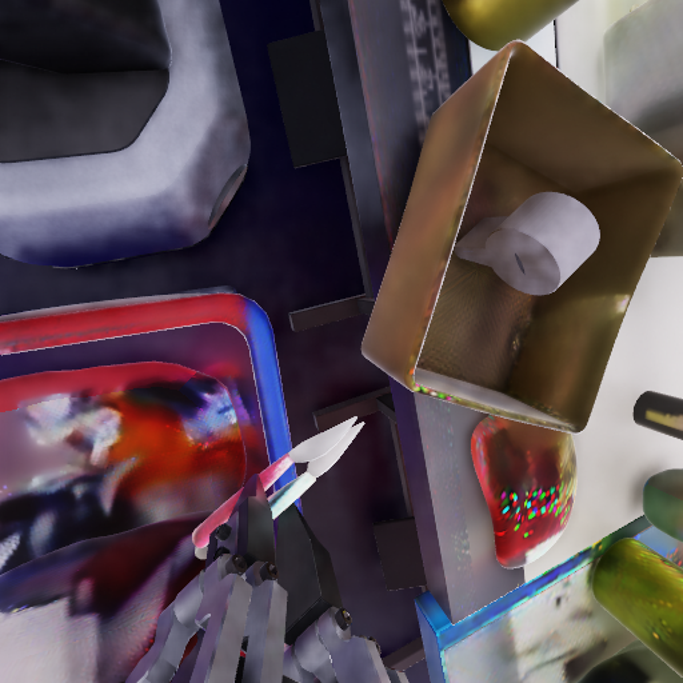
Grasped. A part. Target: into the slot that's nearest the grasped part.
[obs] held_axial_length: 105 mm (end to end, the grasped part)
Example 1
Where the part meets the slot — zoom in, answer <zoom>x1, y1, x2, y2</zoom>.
<zoom>290, 210, 620, 540</zoom>
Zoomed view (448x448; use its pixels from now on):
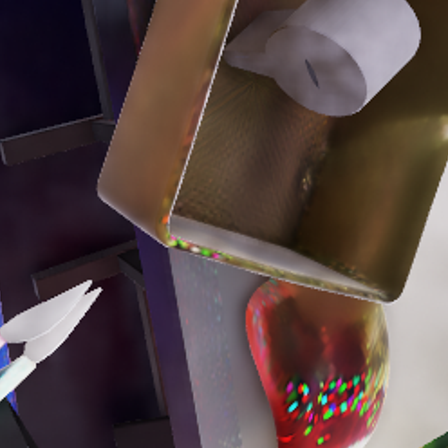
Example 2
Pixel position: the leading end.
(96, 284)
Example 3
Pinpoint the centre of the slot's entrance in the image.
(312, 73)
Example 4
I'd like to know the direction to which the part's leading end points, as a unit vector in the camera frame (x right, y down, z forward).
[0.74, -0.66, -0.13]
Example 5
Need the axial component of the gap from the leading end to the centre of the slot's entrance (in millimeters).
106.5
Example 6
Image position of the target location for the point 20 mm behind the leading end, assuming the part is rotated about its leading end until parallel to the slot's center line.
(52, 327)
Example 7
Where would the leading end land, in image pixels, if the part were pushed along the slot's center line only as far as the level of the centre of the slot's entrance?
(305, 78)
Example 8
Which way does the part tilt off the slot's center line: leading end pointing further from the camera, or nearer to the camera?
Nearer
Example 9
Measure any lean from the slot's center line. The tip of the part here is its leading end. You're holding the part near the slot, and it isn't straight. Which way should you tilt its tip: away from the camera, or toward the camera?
away
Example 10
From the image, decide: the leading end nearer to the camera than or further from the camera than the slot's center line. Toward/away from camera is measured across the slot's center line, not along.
Further
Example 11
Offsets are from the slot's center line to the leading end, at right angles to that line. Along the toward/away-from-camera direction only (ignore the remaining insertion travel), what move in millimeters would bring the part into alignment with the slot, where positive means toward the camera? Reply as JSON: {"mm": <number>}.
{"mm": 4.6}
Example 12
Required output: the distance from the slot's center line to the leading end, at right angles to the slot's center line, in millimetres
4.7
